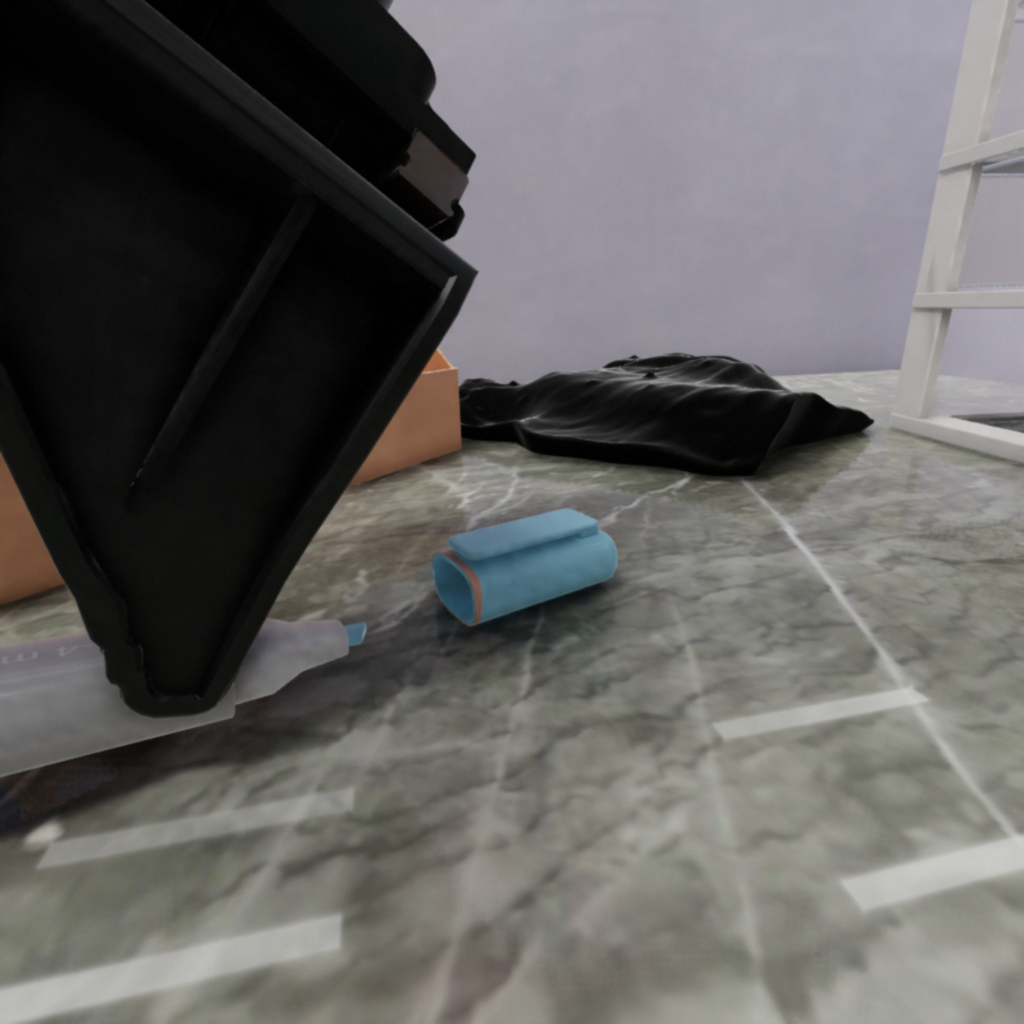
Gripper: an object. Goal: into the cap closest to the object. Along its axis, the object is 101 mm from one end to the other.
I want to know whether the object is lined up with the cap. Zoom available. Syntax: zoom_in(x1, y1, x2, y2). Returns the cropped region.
zoom_in(220, 380, 650, 810)
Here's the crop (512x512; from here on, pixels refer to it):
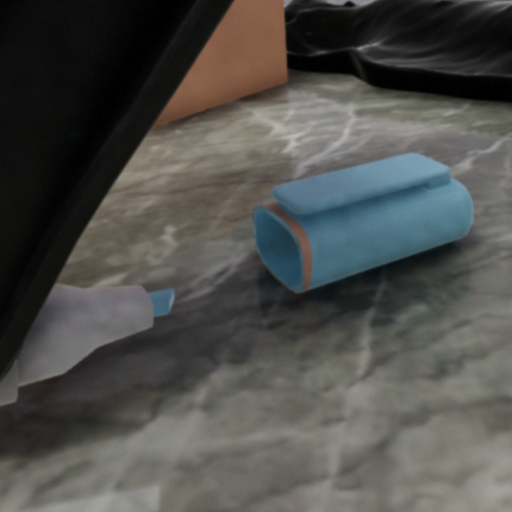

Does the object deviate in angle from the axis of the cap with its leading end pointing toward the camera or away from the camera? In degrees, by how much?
6° away

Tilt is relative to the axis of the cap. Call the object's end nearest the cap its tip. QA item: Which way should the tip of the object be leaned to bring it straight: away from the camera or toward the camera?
The tip should be leaned 6° toward the camera.

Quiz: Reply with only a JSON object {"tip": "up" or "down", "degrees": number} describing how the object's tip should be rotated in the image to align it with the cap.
{"tip": "up", "degrees": 5}

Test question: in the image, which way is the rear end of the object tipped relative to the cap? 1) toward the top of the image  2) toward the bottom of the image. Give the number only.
1

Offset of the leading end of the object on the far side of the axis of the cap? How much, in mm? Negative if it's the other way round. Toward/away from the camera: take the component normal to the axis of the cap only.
-8.4

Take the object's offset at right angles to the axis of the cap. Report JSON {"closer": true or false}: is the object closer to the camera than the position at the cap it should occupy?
{"closer": true}

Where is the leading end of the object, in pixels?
(176, 297)

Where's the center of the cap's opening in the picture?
(276, 248)

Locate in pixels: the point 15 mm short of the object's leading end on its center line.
(89, 314)

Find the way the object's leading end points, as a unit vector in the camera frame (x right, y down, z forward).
[0.82, -0.08, 0.57]

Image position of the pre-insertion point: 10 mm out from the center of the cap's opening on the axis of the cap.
(231, 261)

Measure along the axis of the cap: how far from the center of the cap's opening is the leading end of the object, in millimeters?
24.1 mm

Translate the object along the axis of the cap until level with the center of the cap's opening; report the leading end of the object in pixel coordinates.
(297, 259)
